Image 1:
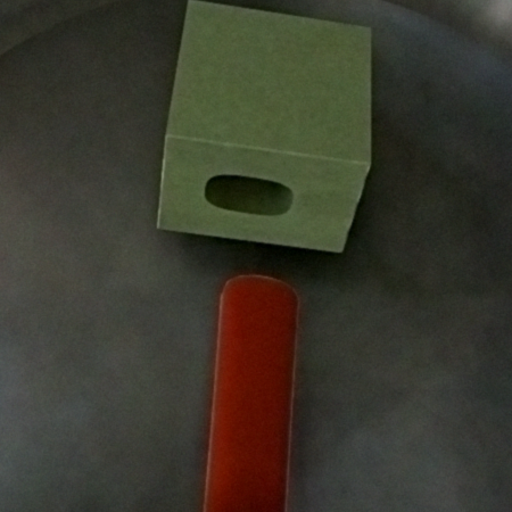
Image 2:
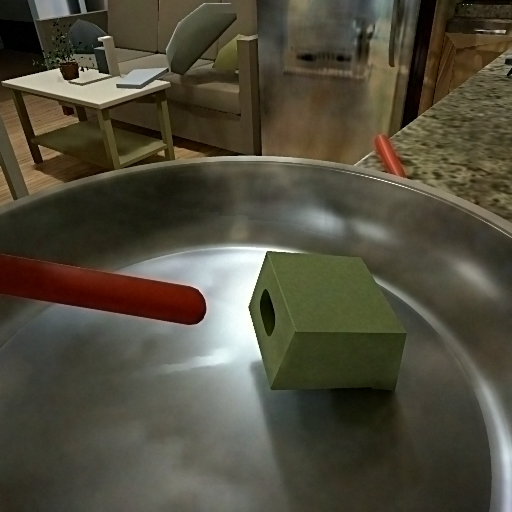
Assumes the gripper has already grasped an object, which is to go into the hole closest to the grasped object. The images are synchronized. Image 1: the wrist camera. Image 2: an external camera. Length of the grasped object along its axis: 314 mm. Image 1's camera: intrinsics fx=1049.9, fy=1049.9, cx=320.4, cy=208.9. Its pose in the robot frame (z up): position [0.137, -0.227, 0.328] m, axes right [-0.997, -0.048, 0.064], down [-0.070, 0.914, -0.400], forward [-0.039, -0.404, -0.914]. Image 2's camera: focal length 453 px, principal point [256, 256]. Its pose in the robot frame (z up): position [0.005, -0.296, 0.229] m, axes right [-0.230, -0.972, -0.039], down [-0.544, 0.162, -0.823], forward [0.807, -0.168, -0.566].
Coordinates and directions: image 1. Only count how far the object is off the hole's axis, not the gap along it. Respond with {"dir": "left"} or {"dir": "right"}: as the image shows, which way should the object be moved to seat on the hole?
{"dir": "left"}
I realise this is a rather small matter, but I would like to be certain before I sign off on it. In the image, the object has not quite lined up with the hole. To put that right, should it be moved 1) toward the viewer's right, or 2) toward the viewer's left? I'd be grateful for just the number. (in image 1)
2
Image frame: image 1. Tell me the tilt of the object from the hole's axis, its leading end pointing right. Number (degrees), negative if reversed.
0
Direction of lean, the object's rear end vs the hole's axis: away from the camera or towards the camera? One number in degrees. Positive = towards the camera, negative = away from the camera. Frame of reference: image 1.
10
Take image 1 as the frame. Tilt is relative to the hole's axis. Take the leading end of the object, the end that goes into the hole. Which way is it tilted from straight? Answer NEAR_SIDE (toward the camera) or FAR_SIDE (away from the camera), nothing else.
FAR_SIDE
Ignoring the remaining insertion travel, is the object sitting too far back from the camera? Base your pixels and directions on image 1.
No.
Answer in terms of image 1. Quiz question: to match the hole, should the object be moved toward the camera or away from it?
Away from it
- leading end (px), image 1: [261, 282]
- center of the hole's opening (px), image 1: [249, 195]
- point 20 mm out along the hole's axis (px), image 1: [242, 264]
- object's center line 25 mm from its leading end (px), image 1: [254, 372]
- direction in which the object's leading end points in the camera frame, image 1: [0.01, -0.66, 0.76]
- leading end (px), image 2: [204, 307]
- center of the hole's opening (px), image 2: [267, 312]
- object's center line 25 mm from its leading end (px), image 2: [139, 296]
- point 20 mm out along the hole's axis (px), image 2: [220, 311]
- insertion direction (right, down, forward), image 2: [0.95, 0.06, 0.31]
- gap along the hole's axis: 28.3 mm
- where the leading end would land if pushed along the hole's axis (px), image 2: [273, 309]
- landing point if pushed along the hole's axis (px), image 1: [269, 182]
